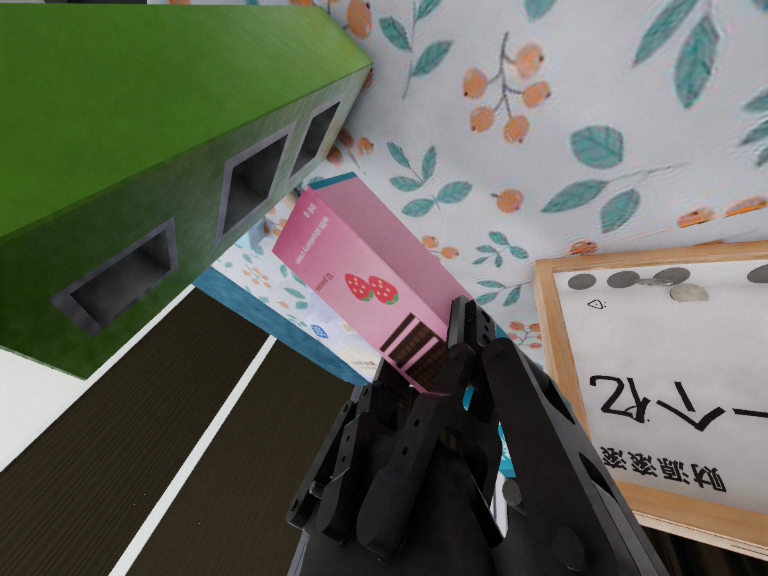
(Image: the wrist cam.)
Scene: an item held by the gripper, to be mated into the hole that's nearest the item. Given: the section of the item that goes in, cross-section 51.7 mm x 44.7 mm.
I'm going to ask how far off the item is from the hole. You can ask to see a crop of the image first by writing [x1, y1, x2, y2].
[120, 80, 540, 500]
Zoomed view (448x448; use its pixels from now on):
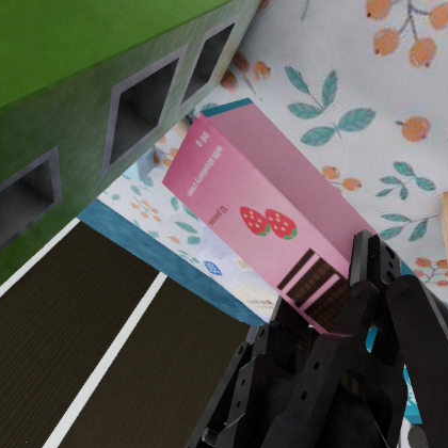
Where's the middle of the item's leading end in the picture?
(204,138)
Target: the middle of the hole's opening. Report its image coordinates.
(143,113)
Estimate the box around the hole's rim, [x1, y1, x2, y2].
[109, 56, 179, 166]
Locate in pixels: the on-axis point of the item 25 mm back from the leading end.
(237,172)
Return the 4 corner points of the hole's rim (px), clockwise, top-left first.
(120,93), (179,56), (157,125), (109,166)
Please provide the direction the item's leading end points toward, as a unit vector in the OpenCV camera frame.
[-0.70, -0.70, -0.11]
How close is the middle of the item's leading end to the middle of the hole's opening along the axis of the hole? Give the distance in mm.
32.0 mm
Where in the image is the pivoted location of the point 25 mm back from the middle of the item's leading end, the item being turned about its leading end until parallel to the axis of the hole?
(241,167)
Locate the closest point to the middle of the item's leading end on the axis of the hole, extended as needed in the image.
(196,151)
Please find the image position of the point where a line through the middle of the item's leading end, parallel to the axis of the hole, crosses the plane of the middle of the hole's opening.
(149,97)
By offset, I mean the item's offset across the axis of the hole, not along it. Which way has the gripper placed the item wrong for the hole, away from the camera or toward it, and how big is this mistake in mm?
Toward the camera, 5.0 mm.
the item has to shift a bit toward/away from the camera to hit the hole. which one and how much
away, 5.0 mm
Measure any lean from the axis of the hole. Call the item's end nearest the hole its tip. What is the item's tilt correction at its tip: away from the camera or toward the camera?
The tip needs 12° toward the camera.
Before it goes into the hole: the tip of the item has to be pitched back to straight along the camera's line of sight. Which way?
Toward the lens
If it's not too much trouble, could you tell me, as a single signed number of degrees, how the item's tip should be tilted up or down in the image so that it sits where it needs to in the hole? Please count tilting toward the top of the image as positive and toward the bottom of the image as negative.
-9°
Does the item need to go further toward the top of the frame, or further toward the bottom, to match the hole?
Further toward the bottom
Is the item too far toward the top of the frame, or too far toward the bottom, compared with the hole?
Too far toward the top
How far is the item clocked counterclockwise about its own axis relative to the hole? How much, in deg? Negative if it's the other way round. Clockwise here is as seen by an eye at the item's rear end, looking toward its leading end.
-8
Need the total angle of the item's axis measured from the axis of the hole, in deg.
15
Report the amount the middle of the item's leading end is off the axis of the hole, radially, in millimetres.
9.8
